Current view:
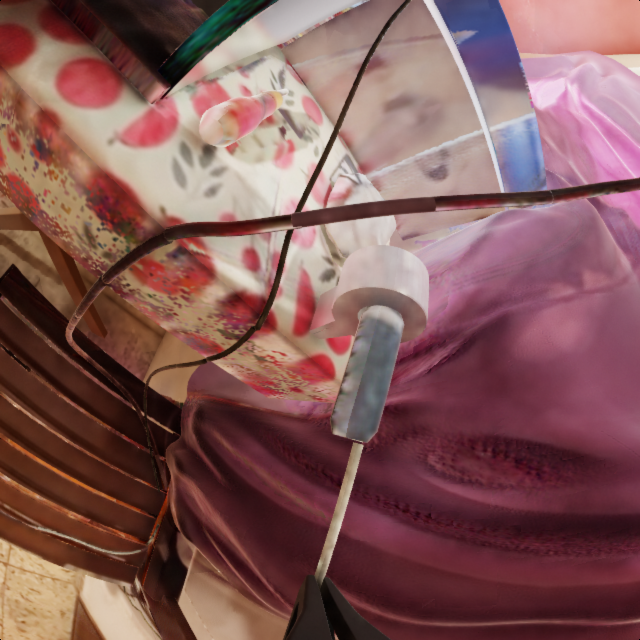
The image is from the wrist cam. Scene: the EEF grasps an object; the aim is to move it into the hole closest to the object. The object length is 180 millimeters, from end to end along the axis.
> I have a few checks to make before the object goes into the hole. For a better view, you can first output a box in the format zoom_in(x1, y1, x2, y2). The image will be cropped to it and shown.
zoom_in(290, 250, 510, 470)
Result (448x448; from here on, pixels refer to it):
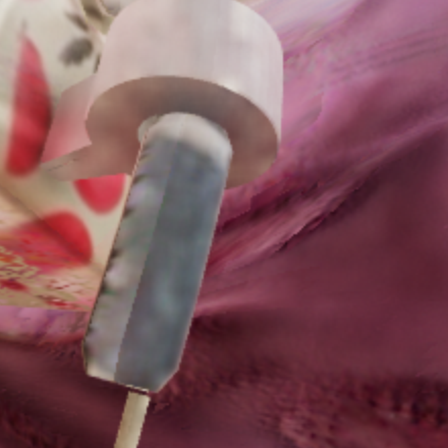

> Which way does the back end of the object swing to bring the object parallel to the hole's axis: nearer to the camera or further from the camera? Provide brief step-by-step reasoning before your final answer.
If it were straight, the object would be seen about 53° from end-on
It's seen about 65° from end-on
Its back end leans 65 - 53 = 12° further from the camera, so its leading end points nearer to the camera
=> nearer

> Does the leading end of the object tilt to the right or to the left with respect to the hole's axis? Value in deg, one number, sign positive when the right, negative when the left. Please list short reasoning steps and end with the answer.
Leading end at (192, 127)
50 mm back along its center line: (142, 327)
If it were straight, that would be at (159, 320)
The difference has a component of 15.1 px to the left
At about 4.67 px/mm, that's 15.1 / 4.67 = 3.2 mm
Its back end leans asin(3.2 / 50) = 4° that way, so its leading end points to the right
=> 4

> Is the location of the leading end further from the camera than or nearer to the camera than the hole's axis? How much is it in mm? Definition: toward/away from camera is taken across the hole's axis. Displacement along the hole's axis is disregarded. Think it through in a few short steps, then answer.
Leading end at (192, 127), hole at (180, 140)
Gap along the axis ≈ 2.9 mm
Pushed straight in, it lands at (194, 118)
Its miss has a component of 24.5 px nearer to the camera
Scale that way ≈ 2.33 px/mm
Offset = 24.5 / 2.33 = 10.5 mm
=> nearer, 10.5 mm

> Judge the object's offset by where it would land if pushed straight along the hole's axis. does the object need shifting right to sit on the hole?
no
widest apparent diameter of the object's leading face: 74 px
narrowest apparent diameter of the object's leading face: 32 px
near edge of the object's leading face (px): (195, 110)
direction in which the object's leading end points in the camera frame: [0.28, -0.89, 0.36]
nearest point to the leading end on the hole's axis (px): (179, 149)
